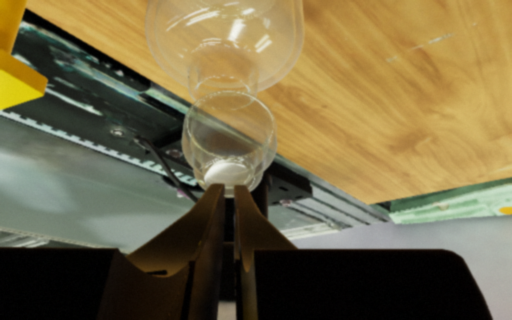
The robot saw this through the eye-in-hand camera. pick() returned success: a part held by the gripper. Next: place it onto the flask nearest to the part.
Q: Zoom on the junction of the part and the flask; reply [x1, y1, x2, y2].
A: [160, 40, 350, 230]
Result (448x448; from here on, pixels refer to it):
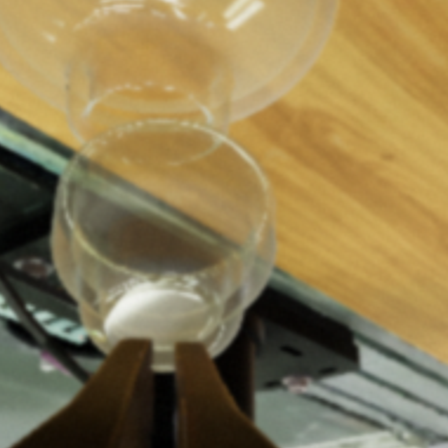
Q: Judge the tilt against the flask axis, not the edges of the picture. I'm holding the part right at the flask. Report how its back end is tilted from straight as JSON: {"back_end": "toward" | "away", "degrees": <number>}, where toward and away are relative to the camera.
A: {"back_end": "toward", "degrees": 22}
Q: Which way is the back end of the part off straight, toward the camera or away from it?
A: Toward the camera, by 22°.
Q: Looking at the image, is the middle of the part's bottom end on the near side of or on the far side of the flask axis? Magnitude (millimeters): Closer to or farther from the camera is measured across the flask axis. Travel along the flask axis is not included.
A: 1.8 mm to the near side
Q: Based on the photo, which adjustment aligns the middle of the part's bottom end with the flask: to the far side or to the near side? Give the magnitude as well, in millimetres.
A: 1.8 mm to the far side
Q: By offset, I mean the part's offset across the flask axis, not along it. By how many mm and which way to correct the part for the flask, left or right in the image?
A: 3.9 mm left
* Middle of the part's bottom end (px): (166, 206)
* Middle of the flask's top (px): (148, 129)
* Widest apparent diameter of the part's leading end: 218 px
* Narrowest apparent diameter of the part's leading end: 169 px
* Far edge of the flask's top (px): (147, 169)
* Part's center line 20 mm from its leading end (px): (162, 283)
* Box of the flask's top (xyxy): [70, 82, 226, 170]
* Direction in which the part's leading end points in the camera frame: [-0.02, -0.69, 0.72]
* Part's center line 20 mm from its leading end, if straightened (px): (162, 309)
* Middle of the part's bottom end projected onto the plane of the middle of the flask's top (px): (169, 125)
